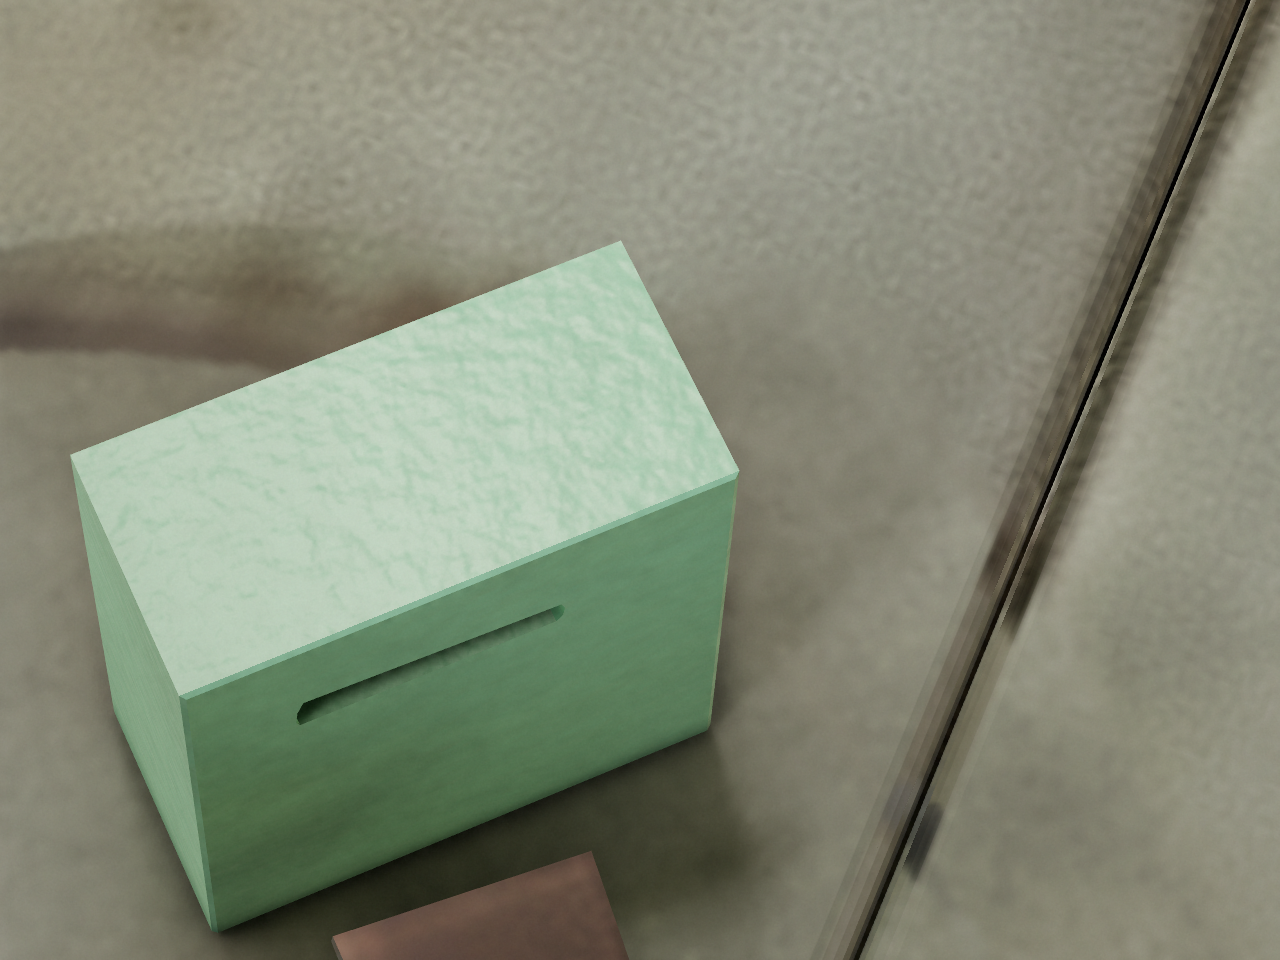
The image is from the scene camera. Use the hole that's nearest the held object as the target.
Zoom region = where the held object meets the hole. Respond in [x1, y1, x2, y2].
[10, 190, 780, 960]
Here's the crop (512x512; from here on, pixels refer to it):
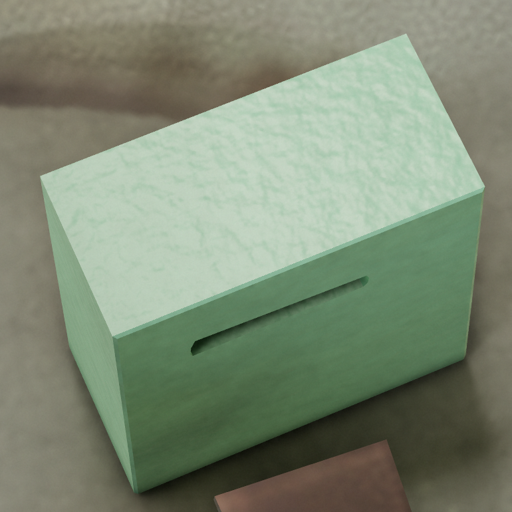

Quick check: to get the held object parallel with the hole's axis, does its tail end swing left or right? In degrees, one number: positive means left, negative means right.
-5

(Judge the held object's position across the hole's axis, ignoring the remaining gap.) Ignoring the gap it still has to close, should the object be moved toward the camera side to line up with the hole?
No

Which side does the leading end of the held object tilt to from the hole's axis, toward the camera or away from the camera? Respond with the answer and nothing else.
toward

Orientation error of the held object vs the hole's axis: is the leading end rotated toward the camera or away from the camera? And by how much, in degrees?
toward, 3°

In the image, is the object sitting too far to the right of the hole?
No

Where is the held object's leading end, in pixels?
(300, 468)

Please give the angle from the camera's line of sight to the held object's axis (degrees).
74°

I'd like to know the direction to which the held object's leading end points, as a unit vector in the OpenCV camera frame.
[-0.35, -0.87, 0.34]

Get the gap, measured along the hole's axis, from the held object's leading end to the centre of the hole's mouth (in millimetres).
27.3 mm

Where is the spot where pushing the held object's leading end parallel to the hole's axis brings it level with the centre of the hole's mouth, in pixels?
(236, 331)
